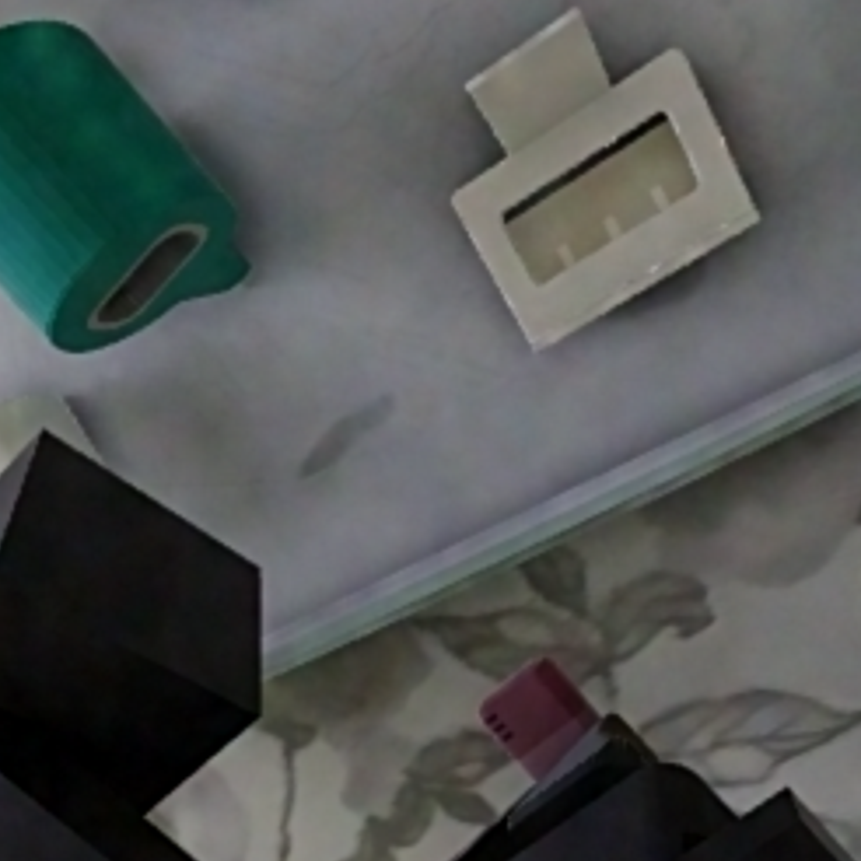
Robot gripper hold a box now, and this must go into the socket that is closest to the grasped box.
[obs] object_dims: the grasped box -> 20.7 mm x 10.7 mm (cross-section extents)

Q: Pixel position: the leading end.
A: [508, 680]
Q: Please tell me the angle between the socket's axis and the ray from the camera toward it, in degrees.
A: 70
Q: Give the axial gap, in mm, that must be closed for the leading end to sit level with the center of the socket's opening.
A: 103.1 mm
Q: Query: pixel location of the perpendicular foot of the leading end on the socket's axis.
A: [516, 688]
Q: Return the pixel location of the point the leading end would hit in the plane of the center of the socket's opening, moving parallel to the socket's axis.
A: [162, 295]
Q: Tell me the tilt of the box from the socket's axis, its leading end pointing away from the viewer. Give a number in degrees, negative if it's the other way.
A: 4
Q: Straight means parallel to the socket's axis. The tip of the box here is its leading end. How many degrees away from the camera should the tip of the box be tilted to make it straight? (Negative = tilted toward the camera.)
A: -4°
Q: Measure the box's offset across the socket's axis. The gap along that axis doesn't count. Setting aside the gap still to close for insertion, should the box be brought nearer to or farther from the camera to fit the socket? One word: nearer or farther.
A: nearer
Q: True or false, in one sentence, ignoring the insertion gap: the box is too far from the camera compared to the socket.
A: True, it is too far from the camera.
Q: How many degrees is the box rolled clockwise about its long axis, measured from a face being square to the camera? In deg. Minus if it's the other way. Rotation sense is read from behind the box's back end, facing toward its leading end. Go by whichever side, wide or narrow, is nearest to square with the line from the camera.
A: -22
